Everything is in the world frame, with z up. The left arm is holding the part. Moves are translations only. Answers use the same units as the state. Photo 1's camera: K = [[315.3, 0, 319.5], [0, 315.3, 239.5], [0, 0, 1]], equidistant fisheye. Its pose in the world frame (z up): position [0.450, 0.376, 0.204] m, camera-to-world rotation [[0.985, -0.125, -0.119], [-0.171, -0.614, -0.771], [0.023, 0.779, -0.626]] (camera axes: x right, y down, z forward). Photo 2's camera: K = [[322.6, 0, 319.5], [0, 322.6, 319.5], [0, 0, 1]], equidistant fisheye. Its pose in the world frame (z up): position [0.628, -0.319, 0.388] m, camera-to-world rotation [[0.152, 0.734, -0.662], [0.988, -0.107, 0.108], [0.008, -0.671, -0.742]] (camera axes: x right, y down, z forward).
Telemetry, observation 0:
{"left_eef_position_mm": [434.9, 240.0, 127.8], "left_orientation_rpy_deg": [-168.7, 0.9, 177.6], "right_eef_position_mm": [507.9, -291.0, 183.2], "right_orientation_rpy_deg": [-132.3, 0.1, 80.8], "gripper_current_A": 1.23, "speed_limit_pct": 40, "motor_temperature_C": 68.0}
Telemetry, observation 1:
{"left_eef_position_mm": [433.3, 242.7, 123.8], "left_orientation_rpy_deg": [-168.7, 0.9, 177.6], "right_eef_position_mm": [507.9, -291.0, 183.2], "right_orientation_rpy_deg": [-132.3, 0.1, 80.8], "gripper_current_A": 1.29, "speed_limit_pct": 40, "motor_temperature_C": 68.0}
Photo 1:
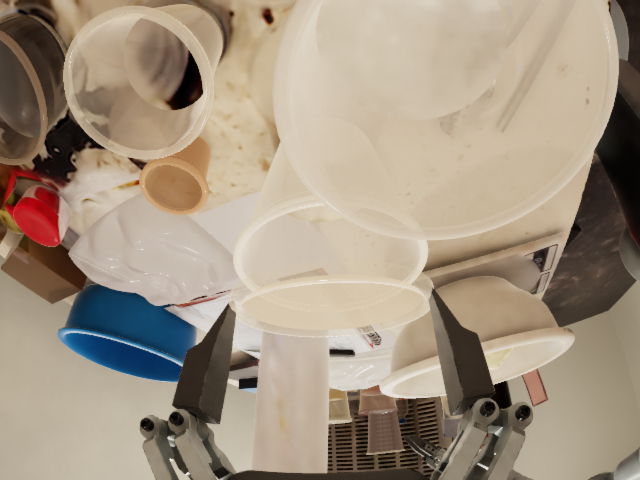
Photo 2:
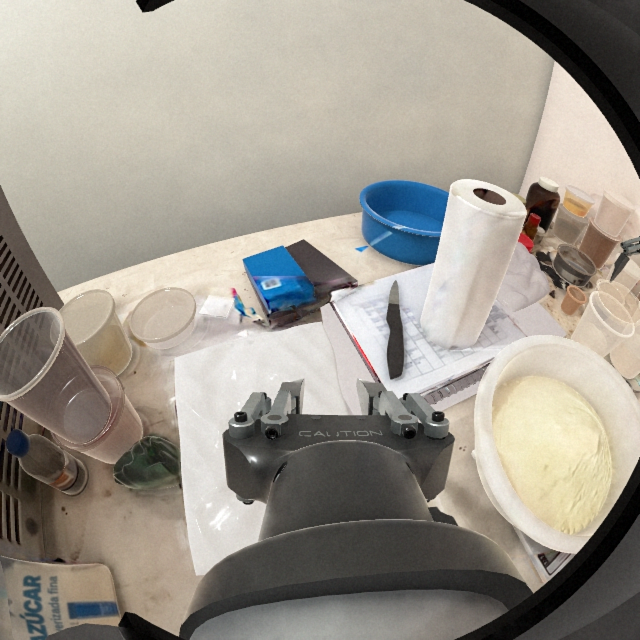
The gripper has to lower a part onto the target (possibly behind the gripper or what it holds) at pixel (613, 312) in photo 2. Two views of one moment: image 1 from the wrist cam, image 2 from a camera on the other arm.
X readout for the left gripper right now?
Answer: 433.3 mm

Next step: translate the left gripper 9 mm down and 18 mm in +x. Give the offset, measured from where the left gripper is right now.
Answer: [18.0, 0.0, -9.0]

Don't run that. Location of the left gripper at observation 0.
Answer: [434.9, 240.0, 127.8]
